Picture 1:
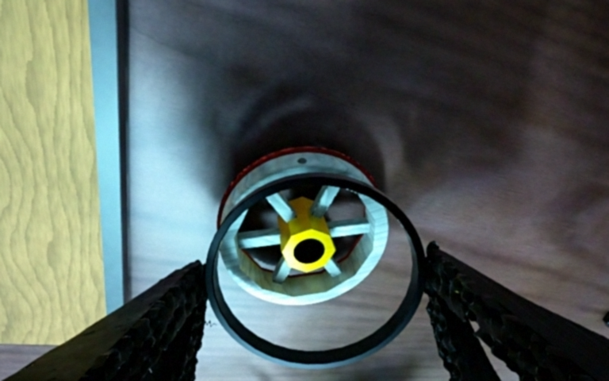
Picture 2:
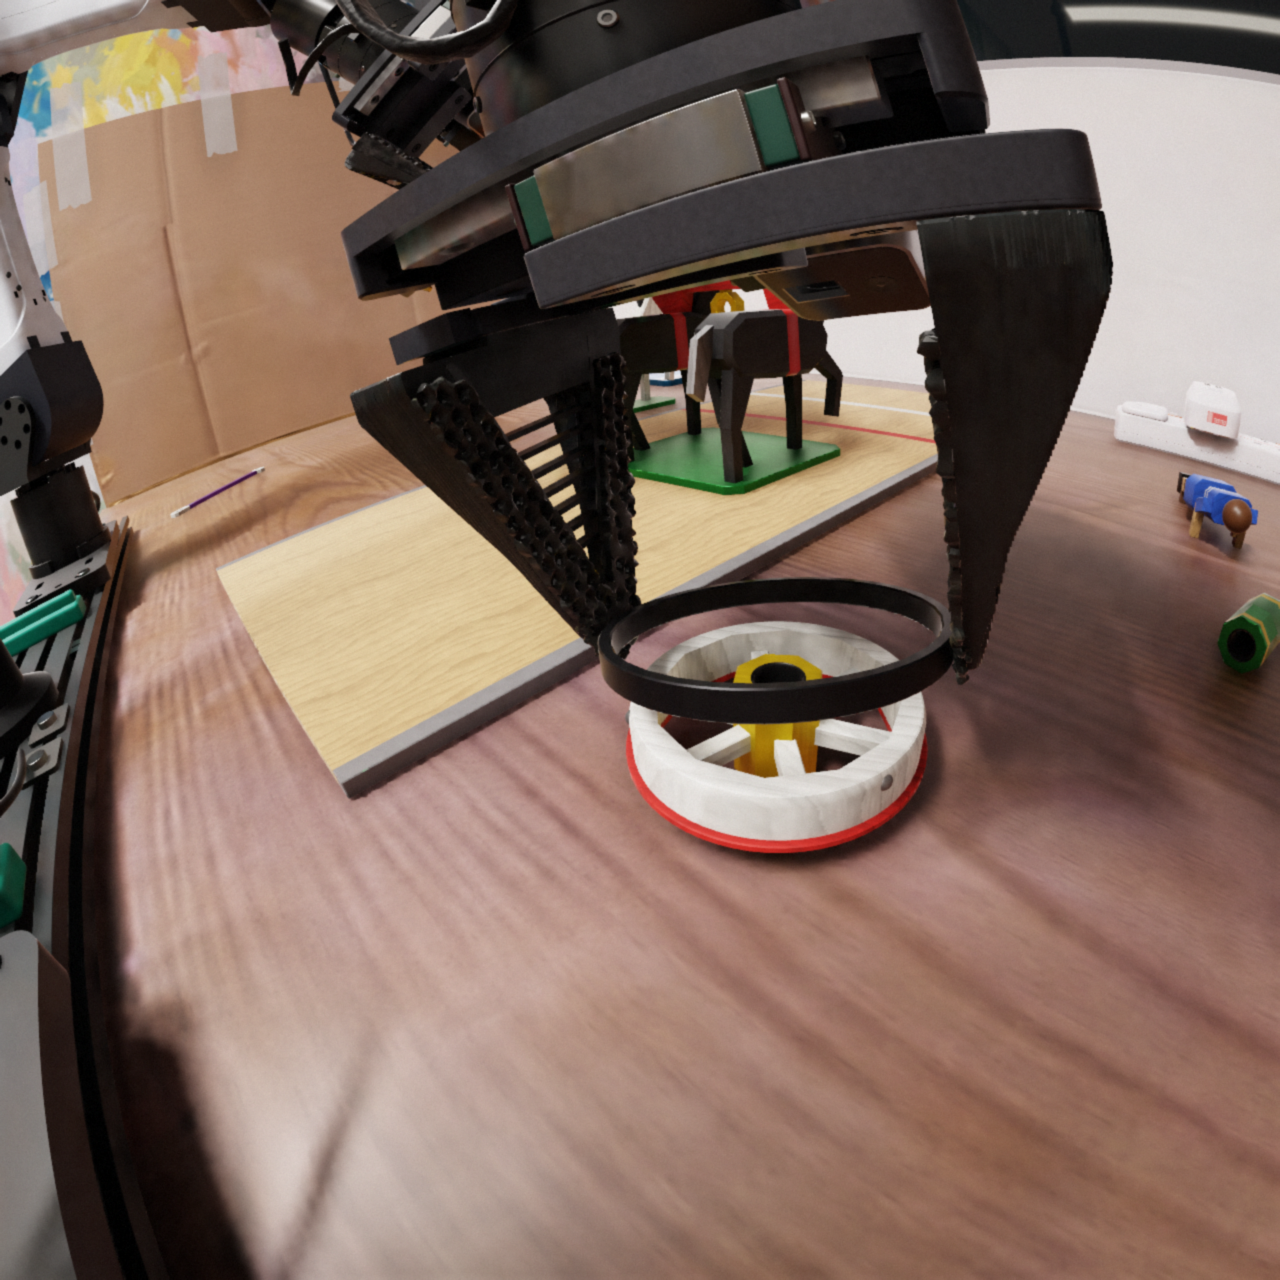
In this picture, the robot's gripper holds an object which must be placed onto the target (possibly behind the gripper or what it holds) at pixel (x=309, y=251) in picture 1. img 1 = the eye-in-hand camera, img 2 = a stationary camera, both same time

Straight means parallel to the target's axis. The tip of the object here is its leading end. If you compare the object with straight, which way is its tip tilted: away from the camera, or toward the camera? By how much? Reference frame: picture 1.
Away from the camera, 11 degrees
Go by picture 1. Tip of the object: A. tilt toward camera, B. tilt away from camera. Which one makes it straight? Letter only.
A
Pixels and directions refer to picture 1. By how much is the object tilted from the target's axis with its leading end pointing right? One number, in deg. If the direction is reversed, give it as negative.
+5
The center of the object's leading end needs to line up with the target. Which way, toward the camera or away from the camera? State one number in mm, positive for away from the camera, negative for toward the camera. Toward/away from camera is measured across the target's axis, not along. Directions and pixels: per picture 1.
-2.2
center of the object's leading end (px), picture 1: (315, 273)
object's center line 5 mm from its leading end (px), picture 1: (316, 282)
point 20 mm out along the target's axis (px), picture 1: (319, 293)
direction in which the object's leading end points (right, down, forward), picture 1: [-0.02, -0.30, 0.95]
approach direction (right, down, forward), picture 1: [-0.15, -0.45, 0.88]
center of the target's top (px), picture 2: (778, 677)
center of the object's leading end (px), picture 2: (777, 646)
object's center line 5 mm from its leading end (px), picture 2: (775, 623)
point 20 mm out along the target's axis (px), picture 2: (778, 594)
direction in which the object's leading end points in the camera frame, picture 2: [0.12, 0.95, 0.30]
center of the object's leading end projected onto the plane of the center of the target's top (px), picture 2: (776, 683)
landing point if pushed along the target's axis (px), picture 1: (310, 256)
